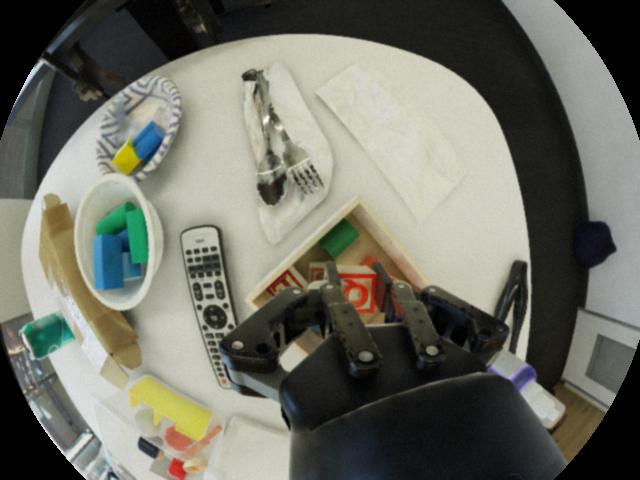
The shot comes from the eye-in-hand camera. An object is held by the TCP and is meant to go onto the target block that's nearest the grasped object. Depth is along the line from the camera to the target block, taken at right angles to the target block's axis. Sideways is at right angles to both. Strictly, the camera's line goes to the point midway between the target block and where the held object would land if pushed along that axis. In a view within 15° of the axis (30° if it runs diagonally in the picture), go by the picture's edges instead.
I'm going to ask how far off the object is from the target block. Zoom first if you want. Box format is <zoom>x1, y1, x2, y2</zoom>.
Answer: <zoom>280, 200, 400, 320</zoom>
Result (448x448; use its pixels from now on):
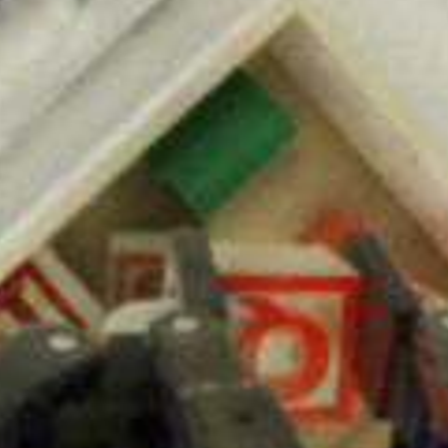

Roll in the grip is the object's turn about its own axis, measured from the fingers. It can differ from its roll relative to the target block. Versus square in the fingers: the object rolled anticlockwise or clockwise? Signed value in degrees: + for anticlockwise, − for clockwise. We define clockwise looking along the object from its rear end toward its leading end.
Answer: 0

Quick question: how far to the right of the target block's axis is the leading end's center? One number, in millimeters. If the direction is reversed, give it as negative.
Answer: 18.3

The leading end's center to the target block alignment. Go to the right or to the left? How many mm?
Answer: 18.3 mm left

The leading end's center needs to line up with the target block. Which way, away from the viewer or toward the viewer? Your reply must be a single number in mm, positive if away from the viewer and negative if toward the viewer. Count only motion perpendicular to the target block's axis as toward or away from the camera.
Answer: 0.4

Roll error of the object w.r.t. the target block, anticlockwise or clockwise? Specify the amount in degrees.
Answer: 0°

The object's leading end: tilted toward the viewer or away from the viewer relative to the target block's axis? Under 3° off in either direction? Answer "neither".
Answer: neither

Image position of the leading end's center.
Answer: [254, 311]

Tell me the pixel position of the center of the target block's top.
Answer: [168, 308]

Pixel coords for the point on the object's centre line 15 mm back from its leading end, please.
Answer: [267, 330]

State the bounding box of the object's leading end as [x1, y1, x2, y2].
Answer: [183, 241, 325, 376]

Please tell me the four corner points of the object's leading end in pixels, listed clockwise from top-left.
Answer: [189, 241], [325, 244], [315, 376], [183, 376]

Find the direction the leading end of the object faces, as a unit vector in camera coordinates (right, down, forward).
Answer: [-0.05, -0.07, 1.00]

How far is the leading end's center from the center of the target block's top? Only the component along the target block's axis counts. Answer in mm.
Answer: Unclear from this far: probably 31 to 54 mm. A closer look would settle it.

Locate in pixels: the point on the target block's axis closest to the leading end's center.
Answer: [179, 348]

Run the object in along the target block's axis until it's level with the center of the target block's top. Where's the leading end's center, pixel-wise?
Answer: [231, 277]
